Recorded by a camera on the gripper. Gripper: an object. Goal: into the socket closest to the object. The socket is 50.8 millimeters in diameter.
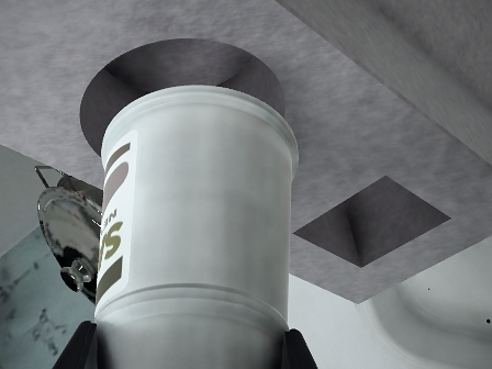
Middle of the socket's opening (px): (183, 118)
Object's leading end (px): (200, 155)
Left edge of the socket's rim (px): (81, 128)
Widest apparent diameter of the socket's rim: 206 px
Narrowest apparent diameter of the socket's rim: 143 px
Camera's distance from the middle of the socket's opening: 16.8 cm
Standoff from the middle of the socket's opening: 12.9 mm
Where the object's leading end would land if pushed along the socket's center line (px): (196, 116)

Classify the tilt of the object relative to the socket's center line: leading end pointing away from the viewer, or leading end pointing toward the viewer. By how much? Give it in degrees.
Away, 1°

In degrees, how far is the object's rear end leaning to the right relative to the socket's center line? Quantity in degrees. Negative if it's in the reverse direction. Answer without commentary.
-6

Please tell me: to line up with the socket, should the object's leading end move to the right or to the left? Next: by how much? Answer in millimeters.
Left, 3.1 mm

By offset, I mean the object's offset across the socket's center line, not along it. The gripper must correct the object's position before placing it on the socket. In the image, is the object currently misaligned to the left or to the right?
To the right
